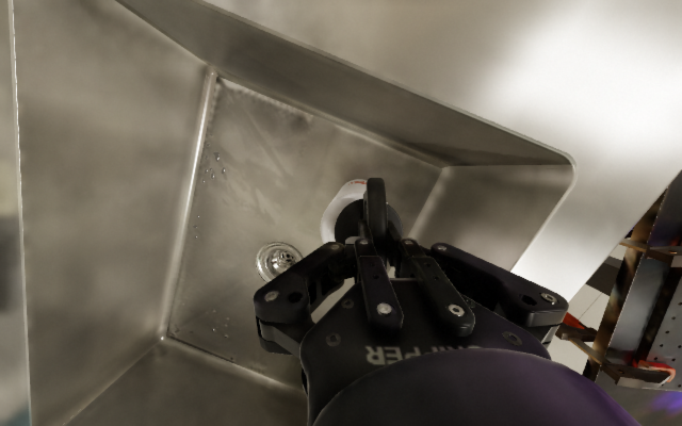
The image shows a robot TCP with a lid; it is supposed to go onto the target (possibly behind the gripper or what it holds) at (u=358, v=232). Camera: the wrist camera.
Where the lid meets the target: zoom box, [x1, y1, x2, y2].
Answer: [290, 160, 440, 310]
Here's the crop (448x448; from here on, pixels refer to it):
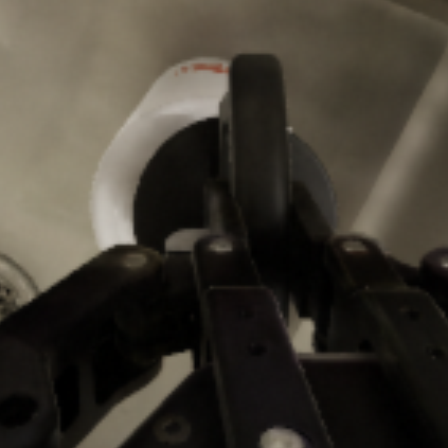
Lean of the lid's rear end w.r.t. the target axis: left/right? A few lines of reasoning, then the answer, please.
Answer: Leading end at (226, 213)
50 mm back along its center line: (251, 220)
If it were straight, that would be at (231, 271)
The difference has a component of 21.3 px right
At about 3.59 px/mm, that's 21.3 / 3.59 = 5.9 mm
Its rear end leans asin(5.9 / 50) = 7° that way, so its leading end points left
Answer: Right
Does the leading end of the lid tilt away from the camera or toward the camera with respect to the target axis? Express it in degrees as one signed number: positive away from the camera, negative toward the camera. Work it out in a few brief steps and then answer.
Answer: Leading end at (226, 213)
50 mm back along its center line: (251, 220)
If it were straight, that would be at (231, 271)
The difference has a component of 47.5 px toward the camera
At about 3.32 px/mm, that's 47.5 / 3.32 = 14.3 mm
Its rear end leans asin(14.3 / 50) = 17° that way, so its leading end points away from the camera
Answer: 17
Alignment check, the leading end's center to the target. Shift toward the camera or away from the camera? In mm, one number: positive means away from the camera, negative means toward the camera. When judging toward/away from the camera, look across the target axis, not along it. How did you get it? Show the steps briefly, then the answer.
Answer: Leading end at (226, 213), target at (204, 215)
Gap along the axis ≈ 11.5 mm
Pushed straight on, it lands at (225, 203)
Its miss has a component of 11.9 px toward the camera
Scale that way ≈ 2.48 px/mm
Offset = 11.9 / 2.48 = 4.8 mm
Answer: 4.8
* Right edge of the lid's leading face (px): (321, 210)
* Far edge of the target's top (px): (207, 316)
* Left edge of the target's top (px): (94, 218)
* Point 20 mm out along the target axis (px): (203, 234)
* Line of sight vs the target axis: 19°
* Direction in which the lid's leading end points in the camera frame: [-0.02, 0.05, 1.00]
